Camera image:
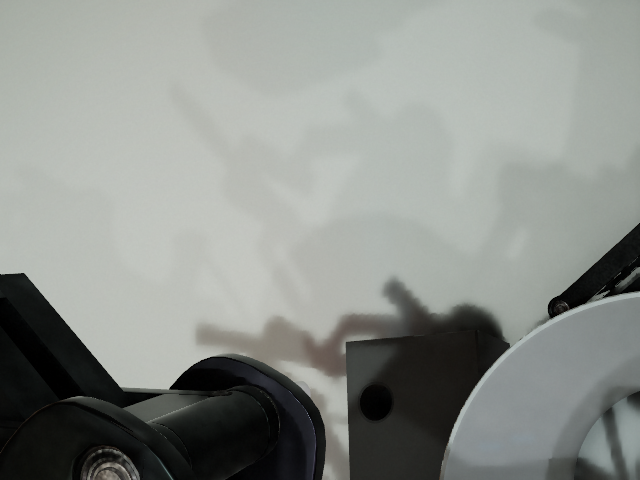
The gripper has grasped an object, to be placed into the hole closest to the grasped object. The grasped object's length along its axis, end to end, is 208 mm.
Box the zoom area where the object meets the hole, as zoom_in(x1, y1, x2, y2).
zoom_in(250, 300, 430, 480)
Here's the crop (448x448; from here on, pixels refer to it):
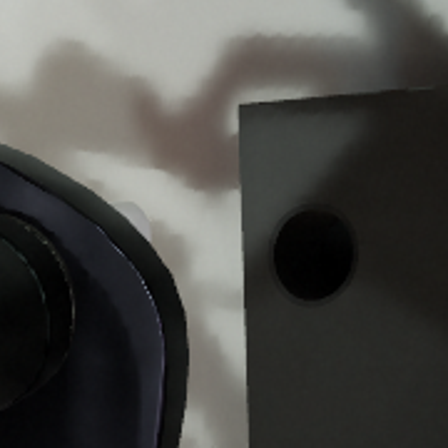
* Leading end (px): [123, 237]
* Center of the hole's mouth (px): [313, 254]
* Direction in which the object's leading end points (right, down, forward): [0.59, 0.09, 0.80]
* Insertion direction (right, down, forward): [0.47, 0.23, 0.85]
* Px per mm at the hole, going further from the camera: 7.7
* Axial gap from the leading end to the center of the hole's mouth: 29 mm
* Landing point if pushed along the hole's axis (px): [241, 247]
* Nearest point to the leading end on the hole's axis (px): [202, 245]

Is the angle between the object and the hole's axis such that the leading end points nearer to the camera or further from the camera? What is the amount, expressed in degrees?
7.5 degrees nearer

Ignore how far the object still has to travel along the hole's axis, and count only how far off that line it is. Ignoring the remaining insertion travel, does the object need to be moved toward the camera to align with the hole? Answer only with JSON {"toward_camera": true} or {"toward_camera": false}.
{"toward_camera": true}
